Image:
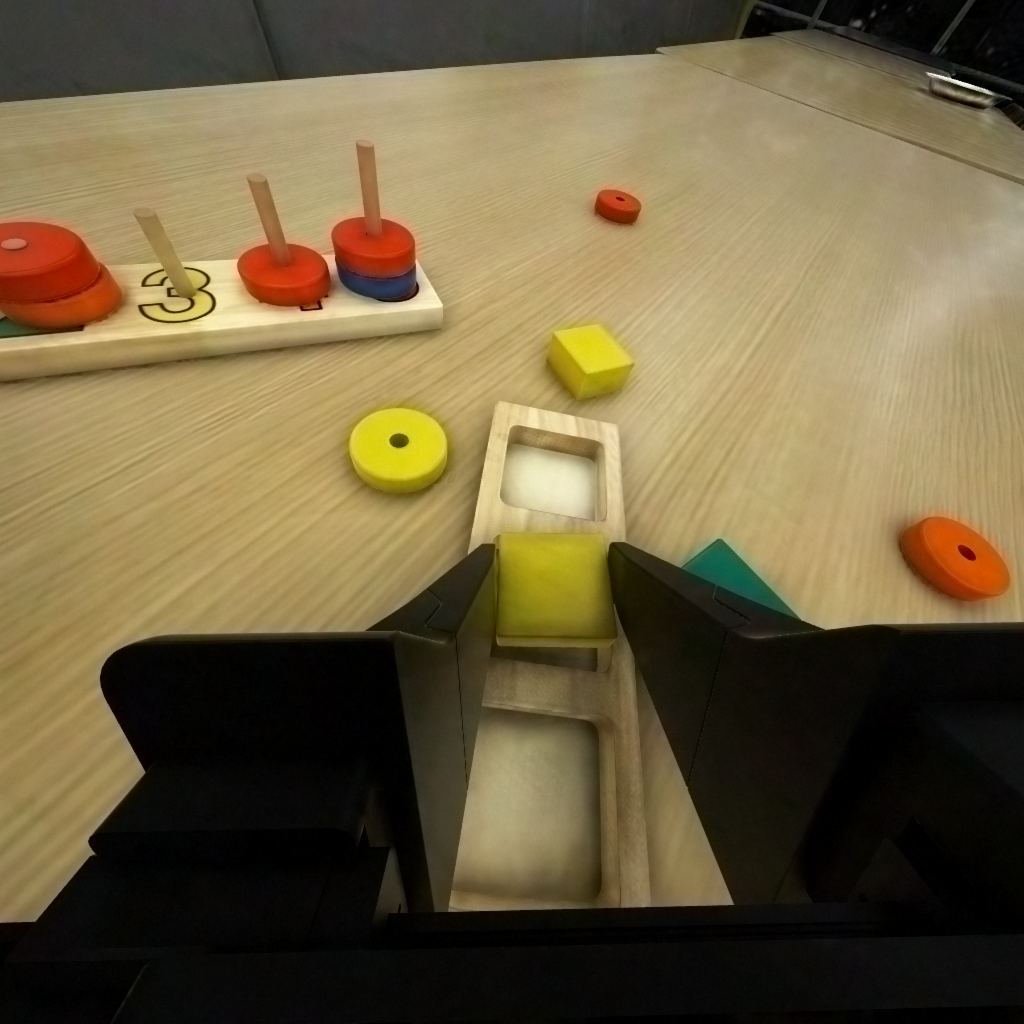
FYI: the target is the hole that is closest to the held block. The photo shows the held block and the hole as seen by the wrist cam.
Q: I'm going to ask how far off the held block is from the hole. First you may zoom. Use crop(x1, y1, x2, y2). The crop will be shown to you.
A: crop(430, 520, 650, 740)
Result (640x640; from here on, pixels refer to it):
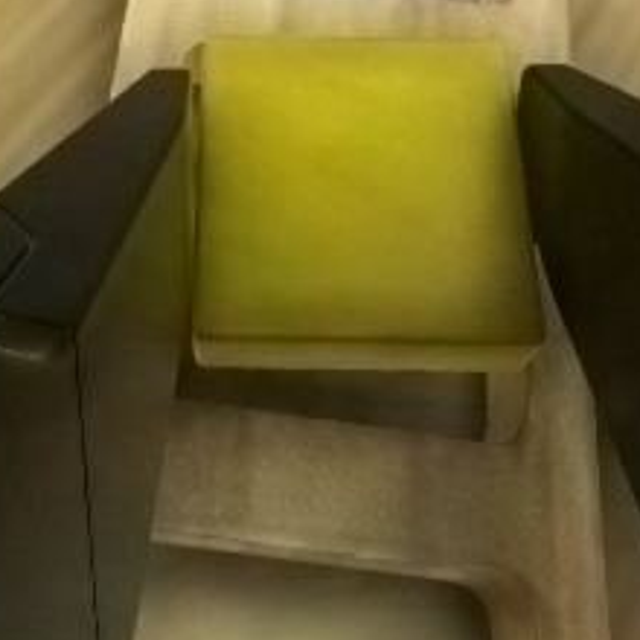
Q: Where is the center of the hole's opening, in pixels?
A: [345, 225]
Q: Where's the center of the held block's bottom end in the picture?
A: [351, 216]
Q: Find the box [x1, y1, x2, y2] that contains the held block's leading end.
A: [194, 79, 523, 374]
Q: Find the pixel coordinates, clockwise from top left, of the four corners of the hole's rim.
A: [185, 33], [519, 91], [531, 450], [131, 391]
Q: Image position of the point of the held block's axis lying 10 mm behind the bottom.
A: [361, 177]
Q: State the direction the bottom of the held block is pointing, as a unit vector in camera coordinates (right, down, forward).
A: [-0.01, 0.55, 0.83]
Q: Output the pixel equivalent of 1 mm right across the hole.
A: 9.2
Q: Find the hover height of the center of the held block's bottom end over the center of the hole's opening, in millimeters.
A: 3.1
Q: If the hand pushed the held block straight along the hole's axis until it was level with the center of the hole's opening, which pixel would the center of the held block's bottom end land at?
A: [344, 225]
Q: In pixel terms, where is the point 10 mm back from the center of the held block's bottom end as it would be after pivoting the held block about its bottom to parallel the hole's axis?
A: [377, 181]
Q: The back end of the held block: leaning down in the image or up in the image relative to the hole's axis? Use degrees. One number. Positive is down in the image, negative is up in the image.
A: -2
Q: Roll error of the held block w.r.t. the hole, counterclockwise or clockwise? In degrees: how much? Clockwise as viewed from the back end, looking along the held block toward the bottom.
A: 5° counterclockwise
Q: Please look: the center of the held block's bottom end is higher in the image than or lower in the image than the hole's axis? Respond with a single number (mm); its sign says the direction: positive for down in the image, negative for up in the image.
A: 0.0
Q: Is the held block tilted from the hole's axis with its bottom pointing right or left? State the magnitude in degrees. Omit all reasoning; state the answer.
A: 9° right
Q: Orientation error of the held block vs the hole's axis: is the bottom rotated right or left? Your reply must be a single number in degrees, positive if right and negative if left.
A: 9
